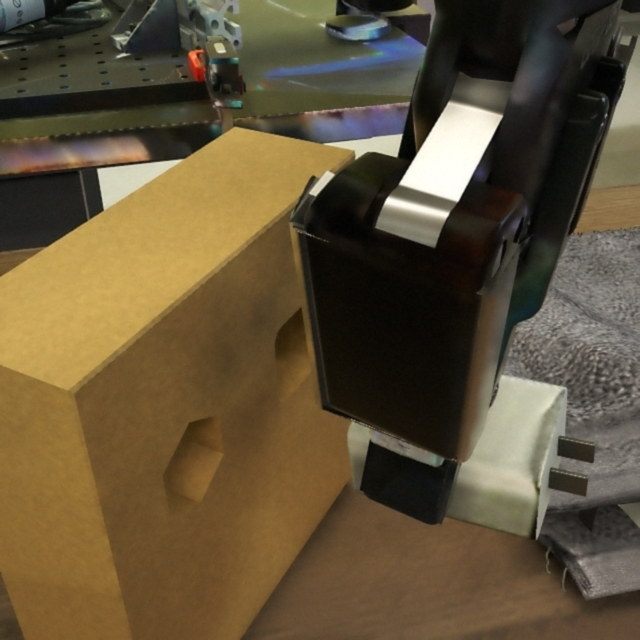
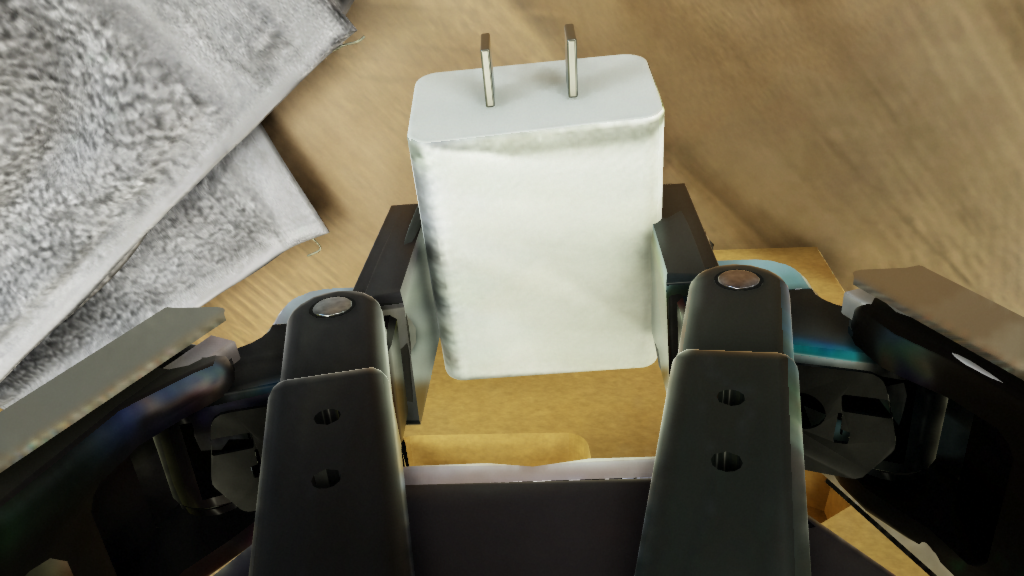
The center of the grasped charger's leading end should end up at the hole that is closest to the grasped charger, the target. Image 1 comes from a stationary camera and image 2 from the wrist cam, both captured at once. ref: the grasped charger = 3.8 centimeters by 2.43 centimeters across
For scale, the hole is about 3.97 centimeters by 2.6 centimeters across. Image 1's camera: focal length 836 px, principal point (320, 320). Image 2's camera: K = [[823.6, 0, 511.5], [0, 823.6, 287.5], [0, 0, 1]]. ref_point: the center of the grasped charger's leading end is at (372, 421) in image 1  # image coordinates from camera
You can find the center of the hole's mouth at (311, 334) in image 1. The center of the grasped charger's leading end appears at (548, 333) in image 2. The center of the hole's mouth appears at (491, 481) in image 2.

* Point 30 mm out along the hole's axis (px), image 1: (409, 364)
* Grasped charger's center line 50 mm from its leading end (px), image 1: (560, 462)
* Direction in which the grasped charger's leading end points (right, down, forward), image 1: [-0.91, -0.16, 0.39]
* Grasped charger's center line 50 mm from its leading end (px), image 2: (528, 83)
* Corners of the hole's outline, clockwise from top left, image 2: (394, 436), (589, 429), (603, 532), (378, 540)
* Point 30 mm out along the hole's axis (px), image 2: (483, 357)
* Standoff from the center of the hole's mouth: 25 mm
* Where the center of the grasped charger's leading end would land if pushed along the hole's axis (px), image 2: (549, 430)
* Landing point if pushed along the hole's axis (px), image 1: (292, 394)
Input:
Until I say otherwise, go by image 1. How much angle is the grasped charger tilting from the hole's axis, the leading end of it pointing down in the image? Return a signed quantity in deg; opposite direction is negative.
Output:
6
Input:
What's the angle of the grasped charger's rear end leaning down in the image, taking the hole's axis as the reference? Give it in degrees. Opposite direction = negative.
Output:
-6
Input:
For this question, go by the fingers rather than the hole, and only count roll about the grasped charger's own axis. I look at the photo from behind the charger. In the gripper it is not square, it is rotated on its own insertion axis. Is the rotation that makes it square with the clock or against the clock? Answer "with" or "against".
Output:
with
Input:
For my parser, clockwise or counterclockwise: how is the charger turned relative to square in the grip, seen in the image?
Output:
counterclockwise
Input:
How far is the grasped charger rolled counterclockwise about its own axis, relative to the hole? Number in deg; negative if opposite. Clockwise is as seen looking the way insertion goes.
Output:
-1
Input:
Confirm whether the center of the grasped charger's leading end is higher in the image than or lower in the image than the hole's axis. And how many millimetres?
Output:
Lower, 18 mm
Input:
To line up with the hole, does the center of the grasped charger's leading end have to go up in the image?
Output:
Yes
